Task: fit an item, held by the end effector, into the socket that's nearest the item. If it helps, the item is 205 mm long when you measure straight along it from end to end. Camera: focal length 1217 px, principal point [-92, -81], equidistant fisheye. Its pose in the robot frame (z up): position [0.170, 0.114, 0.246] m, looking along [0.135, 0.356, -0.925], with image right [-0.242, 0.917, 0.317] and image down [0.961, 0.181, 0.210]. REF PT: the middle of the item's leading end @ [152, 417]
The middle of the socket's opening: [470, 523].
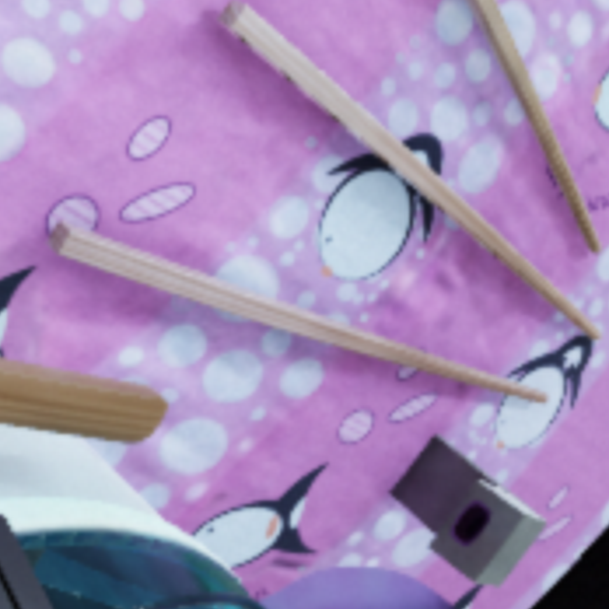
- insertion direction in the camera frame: [0.66, 0.49, 0.58]
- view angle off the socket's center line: 18 deg
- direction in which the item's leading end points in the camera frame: [0.75, 0.39, 0.54]

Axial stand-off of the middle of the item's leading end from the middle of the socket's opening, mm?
Unclear from this far: about 184 to 224 mm. A closer look would settle it.
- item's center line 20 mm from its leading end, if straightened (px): [89, 393]

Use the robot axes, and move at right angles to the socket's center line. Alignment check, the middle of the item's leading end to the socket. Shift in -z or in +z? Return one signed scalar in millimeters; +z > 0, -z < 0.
-1.8

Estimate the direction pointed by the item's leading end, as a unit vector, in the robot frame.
[0.26, 0.95, -0.18]

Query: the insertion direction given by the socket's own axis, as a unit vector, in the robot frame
[0.39, 0.89, -0.22]

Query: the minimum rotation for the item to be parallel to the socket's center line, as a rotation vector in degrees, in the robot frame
[-3, -1, -8]

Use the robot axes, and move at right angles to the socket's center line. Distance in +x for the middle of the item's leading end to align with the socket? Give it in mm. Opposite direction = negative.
1.0

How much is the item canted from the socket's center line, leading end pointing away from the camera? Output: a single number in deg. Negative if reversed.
-5

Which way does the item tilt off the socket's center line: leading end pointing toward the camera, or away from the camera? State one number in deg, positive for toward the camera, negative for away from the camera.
5

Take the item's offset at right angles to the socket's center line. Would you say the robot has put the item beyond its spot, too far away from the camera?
No

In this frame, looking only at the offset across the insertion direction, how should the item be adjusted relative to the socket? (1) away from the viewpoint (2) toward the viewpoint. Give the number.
1
